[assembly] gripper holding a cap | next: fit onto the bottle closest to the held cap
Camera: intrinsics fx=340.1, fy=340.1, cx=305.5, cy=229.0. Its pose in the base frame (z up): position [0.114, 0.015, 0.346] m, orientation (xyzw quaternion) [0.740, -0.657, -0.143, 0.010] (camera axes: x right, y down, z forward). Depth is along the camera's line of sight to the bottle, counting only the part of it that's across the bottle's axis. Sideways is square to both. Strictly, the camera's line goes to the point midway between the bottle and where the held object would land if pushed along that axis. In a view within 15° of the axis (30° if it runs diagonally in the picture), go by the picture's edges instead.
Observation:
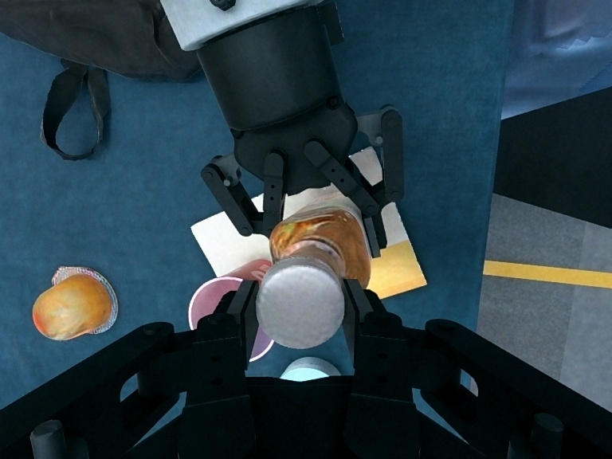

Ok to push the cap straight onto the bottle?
No. Swing the cap's rear end 11° to the left and 6° away from the viewer, pivoting on its leading end. Then slide it straight on.

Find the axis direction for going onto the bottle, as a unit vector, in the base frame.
[0.00, 0.00, -1.00]

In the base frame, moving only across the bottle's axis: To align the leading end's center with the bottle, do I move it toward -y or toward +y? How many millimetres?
+y, 0.2 mm

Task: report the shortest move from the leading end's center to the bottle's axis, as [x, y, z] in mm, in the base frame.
[0.0, 0.2, 0.0]

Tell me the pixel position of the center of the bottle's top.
[307, 280]

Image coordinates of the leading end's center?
[300, 293]

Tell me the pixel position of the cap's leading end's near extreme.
[319, 258]

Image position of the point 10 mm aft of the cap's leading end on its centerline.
[300, 302]

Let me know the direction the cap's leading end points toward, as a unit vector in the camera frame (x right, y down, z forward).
[-0.02, -0.20, 0.98]

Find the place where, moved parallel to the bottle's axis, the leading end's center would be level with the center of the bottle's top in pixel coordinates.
[307, 280]

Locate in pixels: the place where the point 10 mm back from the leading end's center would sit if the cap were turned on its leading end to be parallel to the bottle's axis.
[295, 302]
